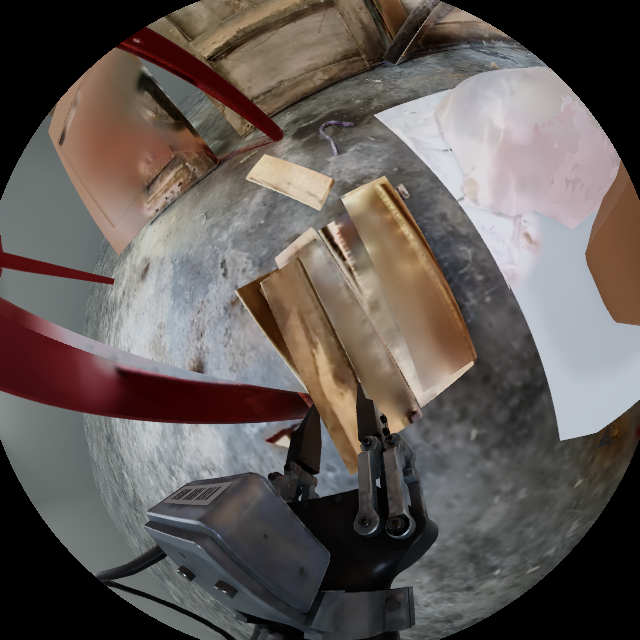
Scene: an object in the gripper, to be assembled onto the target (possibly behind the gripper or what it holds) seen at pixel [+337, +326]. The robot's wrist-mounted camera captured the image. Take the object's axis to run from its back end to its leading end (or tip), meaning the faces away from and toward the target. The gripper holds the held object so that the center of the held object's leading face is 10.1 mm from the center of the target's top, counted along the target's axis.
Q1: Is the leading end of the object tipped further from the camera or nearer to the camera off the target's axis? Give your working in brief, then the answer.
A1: If it were straight, the object would be seen about 25° from end-on
It's seen about 21° from end-on
Its back end leans 25 - 21 = 4° nearer to the camera, so its leading end points further from the camera
=> further
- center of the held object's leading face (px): (326, 363)
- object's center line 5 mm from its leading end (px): (323, 363)
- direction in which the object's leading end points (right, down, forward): [0.38, 0.12, 0.92]
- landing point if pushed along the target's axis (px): (331, 362)
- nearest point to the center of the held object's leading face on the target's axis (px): (332, 324)
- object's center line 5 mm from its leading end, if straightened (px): (323, 363)
